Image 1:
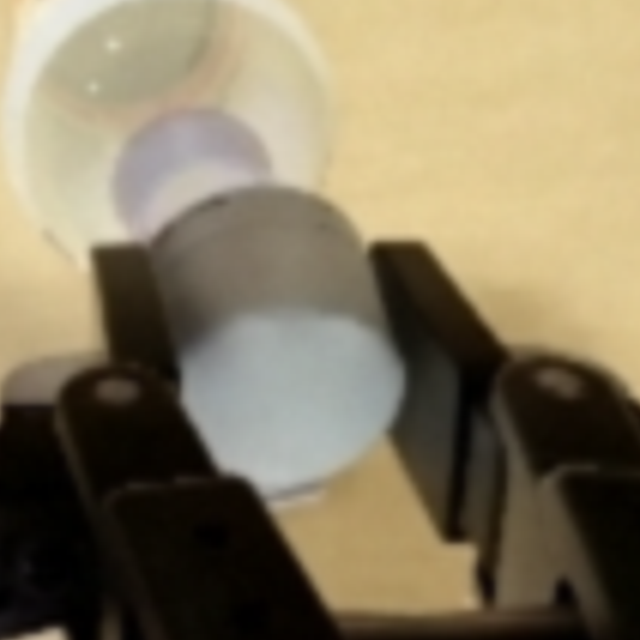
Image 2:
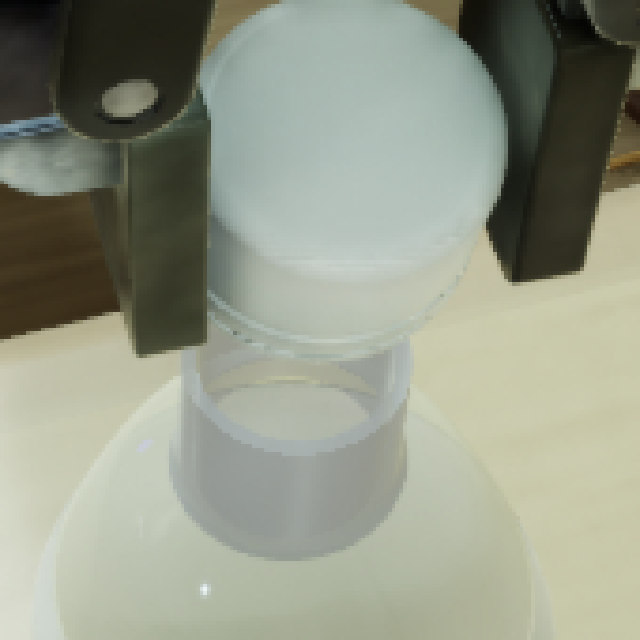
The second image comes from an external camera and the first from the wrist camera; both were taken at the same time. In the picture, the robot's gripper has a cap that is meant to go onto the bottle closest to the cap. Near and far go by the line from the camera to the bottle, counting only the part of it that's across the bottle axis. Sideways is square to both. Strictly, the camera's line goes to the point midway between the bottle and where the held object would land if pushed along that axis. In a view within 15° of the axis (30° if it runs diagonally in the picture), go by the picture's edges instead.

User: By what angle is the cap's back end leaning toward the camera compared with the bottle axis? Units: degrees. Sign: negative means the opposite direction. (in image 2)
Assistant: 15
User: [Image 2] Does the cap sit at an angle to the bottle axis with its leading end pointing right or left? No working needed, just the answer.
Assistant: Left
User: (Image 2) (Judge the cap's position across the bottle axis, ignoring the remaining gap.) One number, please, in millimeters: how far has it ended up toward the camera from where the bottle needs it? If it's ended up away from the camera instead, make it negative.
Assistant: -2 mm
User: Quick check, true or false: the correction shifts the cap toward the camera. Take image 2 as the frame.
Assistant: True
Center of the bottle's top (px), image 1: (213, 232)
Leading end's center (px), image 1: (249, 278)
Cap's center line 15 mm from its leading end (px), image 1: (268, 352)
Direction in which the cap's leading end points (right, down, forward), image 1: [-0.06, -0.51, 0.86]
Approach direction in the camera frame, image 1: [-0.06, -0.26, 0.96]
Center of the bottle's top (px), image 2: (296, 355)
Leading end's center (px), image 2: (314, 218)
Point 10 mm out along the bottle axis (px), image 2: (298, 302)
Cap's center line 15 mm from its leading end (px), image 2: (329, 158)
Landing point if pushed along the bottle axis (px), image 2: (309, 341)
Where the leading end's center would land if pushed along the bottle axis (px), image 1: (225, 224)
